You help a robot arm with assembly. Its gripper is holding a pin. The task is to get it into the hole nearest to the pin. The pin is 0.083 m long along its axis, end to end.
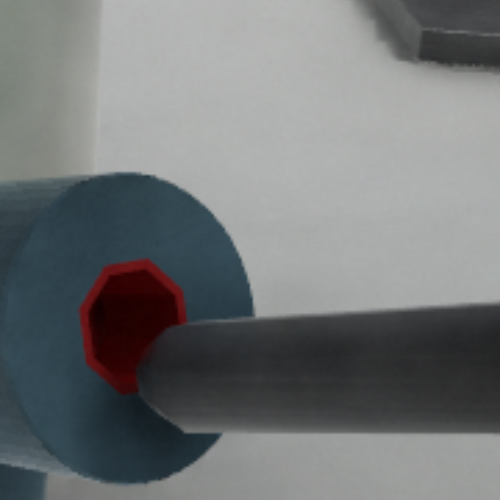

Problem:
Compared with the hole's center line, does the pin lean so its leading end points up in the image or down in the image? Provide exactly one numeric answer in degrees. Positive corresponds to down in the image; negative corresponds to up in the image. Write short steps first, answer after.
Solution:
Leading end at [158, 377]
30 mm back along its center line: [450, 368]
If it were straight, that would be at [412, 401]
The difference has a component of 35.6 px up in the image
At about 15.55 px/mm, that's 35.6 / 15.55 = 2.3 mm
Its tail end leans asin(2.3 / 30) = 4° that way, so its leading end points down in the image
Answer: 4
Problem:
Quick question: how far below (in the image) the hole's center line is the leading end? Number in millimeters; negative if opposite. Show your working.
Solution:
Leading end at [158, 377], hole at [135, 325]
Gap along the axis ≈ 4.1 mm
Pushed straight in, it lands at [130, 374]
Its miss has a component of 48.7 px down in the image
Scale that way ≈ 12.53 px/mm
Offset = 48.7 / 12.53 = 3.9 mm
Answer: 3.9
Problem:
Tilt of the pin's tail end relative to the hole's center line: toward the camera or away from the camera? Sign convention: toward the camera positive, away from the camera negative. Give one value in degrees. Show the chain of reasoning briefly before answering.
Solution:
If it were straight, the pin would be seen about 34° from end-on
It's seen about 41° from end-on
Its tail end leans 41 - 34 = 7° away from the camera, so its leading end points toward the camera
Answer: -7
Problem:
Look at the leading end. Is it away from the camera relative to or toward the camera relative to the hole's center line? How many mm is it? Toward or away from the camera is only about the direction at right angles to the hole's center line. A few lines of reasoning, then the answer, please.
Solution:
Leading end at [158, 377], hole at [135, 325]
Gap along the axis ≈ 4.1 mm
Pushed straight in, it lands at [130, 374]
Its miss has a component of 2.5 px toward the camera
Scale that way ≈ 10.13 px/mm
Offset = 2.5 / 10.13 = 0.2 mm
Answer: toward, 0.2 mm
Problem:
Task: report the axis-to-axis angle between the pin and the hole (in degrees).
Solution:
8 deg
